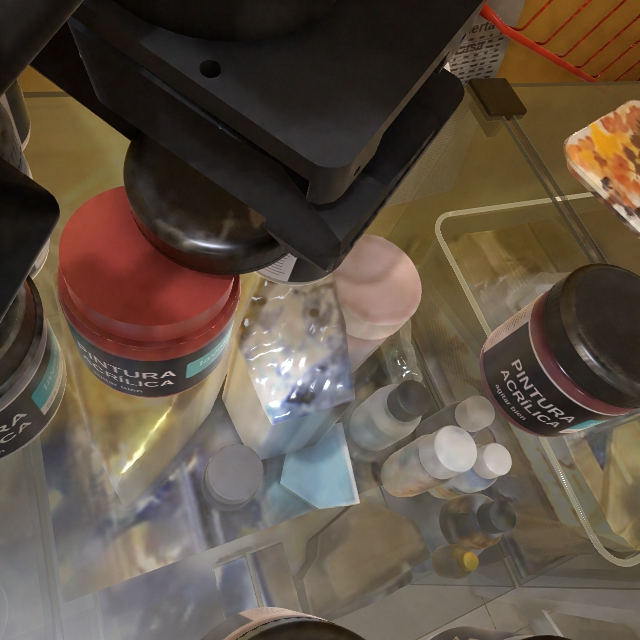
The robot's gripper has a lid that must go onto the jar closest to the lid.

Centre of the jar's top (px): (152, 249)
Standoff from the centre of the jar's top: 8.1 mm
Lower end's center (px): (224, 192)
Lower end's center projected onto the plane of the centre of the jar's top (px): (222, 206)
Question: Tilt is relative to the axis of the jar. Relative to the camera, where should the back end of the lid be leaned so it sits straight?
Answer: Away from the camera
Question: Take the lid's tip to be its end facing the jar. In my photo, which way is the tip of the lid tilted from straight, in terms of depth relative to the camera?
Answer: Away from the camera
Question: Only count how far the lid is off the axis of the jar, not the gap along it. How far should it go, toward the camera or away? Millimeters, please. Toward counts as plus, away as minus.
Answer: +23.5 mm
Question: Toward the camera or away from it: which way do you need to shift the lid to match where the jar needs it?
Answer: Toward
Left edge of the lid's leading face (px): (128, 185)
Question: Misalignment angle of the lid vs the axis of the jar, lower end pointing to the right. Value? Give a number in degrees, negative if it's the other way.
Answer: 5
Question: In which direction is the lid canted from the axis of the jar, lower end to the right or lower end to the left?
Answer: Right
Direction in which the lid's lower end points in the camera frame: [-0.18, 0.34, 0.92]
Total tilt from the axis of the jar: 9°
